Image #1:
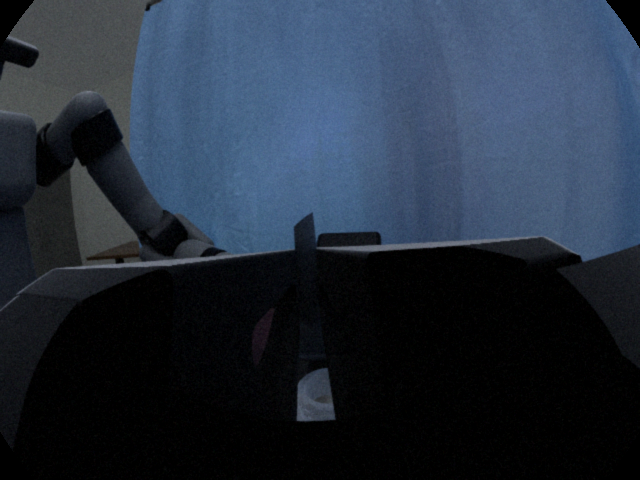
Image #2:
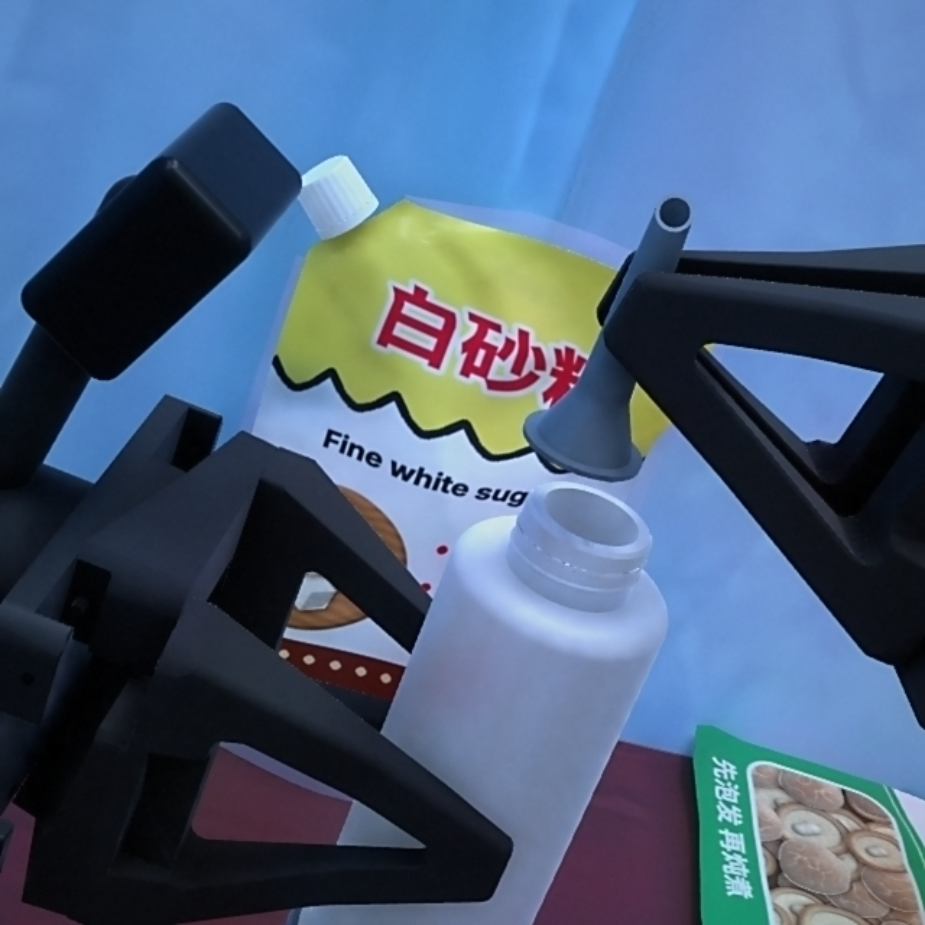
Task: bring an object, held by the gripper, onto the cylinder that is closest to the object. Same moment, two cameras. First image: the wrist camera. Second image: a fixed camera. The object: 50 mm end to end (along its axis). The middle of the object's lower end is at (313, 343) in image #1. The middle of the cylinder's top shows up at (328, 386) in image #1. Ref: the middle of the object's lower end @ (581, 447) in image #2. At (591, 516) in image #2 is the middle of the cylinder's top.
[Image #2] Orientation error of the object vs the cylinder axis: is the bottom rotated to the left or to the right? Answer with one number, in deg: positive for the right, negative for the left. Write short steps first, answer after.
Bottom at (581, 447)
30 mm back along its center line: (639, 301)
If it were straight, that would be at (643, 303)
The difference has a component of 3.9 px to the left
At about 5.78 px/mm, that's 3.9 / 5.78 = 0.7 mm
Its tail end leans asin(0.7 / 30) = 1° that way, so its bottom points to the right
Answer: 1
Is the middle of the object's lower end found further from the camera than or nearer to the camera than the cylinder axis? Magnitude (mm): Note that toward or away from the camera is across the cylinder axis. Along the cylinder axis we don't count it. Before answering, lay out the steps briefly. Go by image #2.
Image #2: bottom at (581, 447), cylinder at (591, 516)
Image #1: bottom at (313, 343), cylinder at (328, 386)
Let g be the gap along the axis, d the offset away from image #2's camera, and s the offset to the right in image #2
s ≈ -6.7 mm
In image #2 it looks 10.7 mm out along the axis: 0.89 g + 0.45 d = 10.7
In image #1 it looks -4.5 mm across the axis (right is positive): 0.96 d - 0.29 s = -4.5
Solving: g = 15.4 mm, d = -6.7 mm
Answer: 6.7 mm nearer
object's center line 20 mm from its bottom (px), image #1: (309, 296)
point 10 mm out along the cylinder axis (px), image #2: (610, 472)
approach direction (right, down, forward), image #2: [-0.33, 0.83, 0.45]
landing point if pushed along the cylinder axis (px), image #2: (551, 517)
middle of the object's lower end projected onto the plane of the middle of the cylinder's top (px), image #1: (316, 373)
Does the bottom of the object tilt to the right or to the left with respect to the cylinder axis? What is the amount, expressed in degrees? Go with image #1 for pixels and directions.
1° left
